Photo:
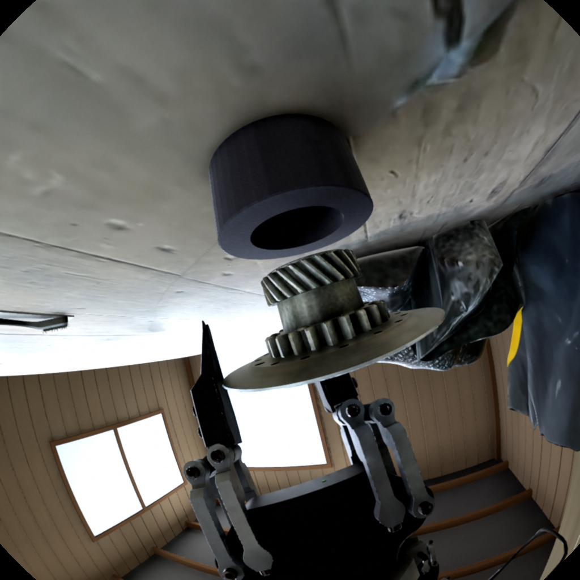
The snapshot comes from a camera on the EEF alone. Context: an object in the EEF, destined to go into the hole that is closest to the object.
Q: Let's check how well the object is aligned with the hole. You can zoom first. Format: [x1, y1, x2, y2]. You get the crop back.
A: [200, 130, 460, 390]
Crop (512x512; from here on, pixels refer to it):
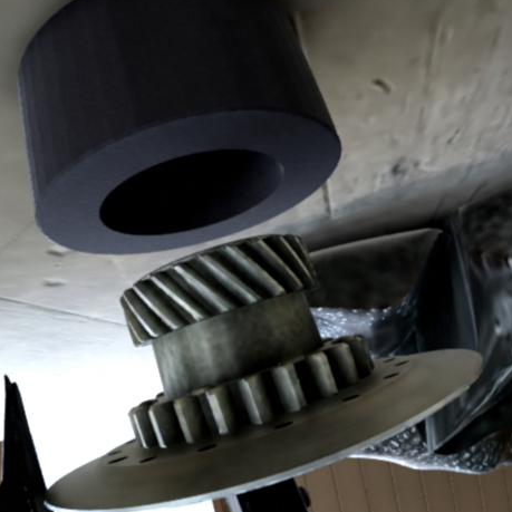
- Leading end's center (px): (209, 264)
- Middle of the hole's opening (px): (192, 198)
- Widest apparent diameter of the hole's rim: 190 px
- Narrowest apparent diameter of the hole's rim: 74 px
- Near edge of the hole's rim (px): (181, 156)
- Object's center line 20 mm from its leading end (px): (235, 341)
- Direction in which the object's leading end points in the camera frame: [-0.31, -0.95, 0.10]
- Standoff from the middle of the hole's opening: 18.2 mm
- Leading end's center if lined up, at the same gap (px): (210, 264)
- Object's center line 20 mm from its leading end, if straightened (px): (229, 342)
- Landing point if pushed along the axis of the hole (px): (192, 198)
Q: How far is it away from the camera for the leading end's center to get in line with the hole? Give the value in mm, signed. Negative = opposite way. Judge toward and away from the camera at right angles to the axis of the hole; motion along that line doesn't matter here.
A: -0.2
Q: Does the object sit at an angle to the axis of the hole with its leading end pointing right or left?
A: Left
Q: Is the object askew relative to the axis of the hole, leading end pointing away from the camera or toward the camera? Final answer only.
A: Toward
